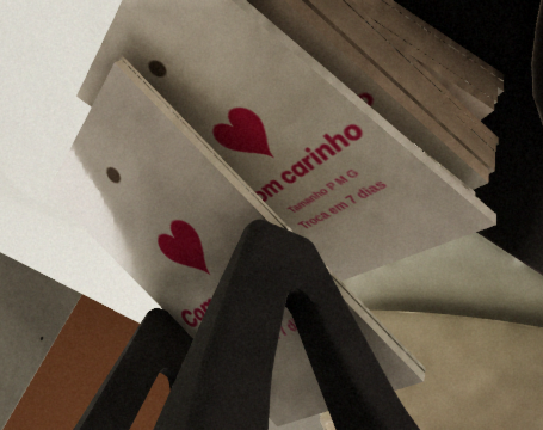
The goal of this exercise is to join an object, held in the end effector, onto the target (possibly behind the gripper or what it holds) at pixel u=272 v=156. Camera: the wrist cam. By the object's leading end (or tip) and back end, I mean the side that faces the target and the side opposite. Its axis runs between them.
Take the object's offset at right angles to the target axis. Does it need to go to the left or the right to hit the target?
right
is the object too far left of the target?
yes
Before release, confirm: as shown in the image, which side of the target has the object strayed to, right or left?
Left
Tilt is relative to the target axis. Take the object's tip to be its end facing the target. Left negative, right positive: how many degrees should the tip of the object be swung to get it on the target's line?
-14°
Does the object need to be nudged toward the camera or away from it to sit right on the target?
Toward it
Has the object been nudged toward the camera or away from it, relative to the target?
Away from it
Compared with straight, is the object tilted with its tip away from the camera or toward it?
It's tilted with its tip away from the camera.
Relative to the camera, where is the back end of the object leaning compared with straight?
Toward the camera
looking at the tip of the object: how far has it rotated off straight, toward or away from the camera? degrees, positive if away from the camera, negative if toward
+14°
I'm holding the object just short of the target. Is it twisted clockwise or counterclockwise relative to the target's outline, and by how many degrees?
Counterclockwise, 3 degrees.
